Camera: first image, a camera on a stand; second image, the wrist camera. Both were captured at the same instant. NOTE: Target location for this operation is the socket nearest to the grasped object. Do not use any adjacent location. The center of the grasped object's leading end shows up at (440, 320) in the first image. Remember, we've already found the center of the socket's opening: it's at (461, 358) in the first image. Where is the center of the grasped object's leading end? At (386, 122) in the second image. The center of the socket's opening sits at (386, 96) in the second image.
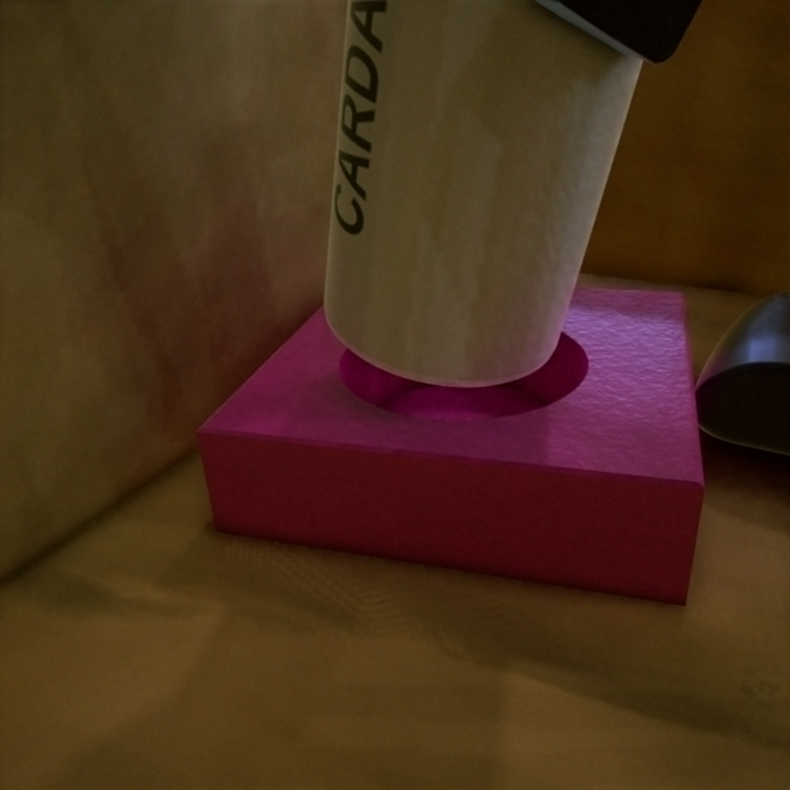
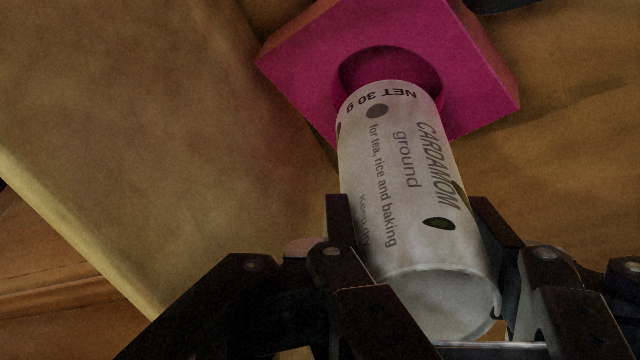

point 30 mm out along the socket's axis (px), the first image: (459, 191)
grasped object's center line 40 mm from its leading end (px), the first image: (486, 74)
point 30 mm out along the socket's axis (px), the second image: (375, 144)
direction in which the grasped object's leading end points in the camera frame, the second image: [-0.02, -0.65, 0.76]
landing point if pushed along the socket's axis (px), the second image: (389, 108)
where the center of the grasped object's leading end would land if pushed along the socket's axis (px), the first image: (441, 371)
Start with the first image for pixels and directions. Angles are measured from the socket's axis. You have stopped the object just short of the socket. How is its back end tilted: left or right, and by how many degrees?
Right, 10.7°
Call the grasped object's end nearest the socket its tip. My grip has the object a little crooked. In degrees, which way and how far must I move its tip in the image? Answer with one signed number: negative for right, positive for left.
-10.7°
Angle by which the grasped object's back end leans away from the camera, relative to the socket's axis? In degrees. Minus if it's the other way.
-8.7
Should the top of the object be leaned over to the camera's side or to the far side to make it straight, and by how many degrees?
To the far side, 8.7 degrees.
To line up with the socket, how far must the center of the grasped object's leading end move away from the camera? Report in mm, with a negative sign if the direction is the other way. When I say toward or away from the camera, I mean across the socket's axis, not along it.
4.8
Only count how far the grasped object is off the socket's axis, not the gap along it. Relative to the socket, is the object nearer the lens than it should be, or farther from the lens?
Nearer
